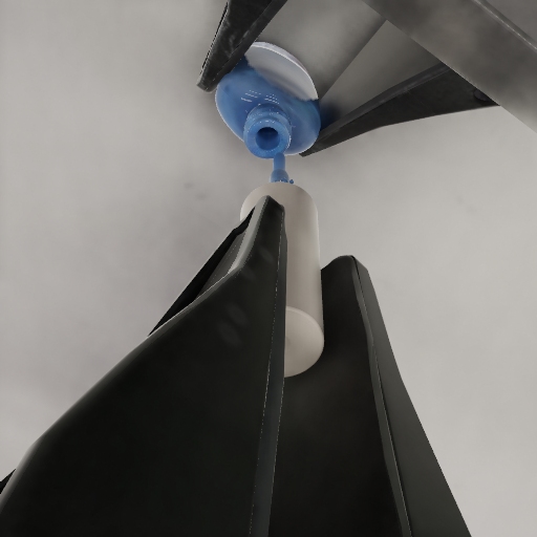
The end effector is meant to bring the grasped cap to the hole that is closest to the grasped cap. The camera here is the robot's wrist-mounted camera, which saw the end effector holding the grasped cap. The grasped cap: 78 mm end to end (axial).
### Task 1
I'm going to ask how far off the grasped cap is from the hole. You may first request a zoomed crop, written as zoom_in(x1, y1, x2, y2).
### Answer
zoom_in(230, 110, 340, 220)
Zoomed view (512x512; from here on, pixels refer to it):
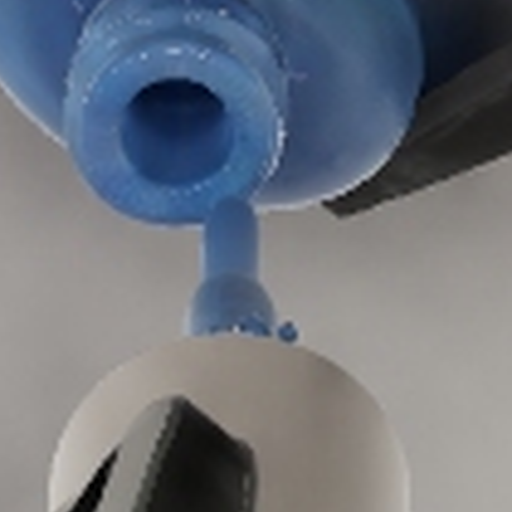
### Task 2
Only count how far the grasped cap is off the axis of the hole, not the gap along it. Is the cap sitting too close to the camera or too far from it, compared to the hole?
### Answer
Too far
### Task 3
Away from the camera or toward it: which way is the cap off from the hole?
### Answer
away
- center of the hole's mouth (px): (176, 134)
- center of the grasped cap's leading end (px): (232, 206)
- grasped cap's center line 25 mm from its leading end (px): (230, 405)
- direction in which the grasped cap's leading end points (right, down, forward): [0.02, -0.54, 0.84]
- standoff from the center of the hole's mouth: 1.7 mm
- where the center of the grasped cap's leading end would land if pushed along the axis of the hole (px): (232, 194)
